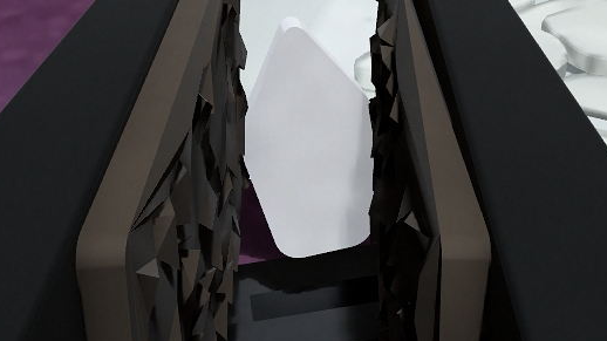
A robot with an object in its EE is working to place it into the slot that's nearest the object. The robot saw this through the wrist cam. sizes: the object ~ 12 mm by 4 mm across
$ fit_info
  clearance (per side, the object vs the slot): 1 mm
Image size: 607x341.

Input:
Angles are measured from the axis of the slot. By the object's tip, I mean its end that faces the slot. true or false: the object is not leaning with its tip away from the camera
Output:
false
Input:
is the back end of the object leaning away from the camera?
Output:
no
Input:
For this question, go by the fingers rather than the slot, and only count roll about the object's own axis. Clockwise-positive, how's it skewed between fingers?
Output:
-7.6°
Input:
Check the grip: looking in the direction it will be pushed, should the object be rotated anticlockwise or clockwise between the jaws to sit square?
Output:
It should be rotated clockwise between the jaws.
